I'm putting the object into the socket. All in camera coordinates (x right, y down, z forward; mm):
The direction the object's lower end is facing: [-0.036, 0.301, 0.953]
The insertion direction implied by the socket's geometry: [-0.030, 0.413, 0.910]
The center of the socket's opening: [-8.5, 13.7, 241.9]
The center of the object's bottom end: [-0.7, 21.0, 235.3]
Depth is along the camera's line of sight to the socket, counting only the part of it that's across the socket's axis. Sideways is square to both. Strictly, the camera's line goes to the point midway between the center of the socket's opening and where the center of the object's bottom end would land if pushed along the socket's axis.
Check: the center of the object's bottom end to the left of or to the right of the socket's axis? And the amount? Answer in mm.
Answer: 7.9 mm right
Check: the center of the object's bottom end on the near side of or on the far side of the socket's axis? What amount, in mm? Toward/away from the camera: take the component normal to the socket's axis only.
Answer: 9.1 mm to the near side
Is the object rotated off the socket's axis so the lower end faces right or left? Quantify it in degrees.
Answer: 1° left
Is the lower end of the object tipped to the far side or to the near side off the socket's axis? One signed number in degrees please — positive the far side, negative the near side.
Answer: 7
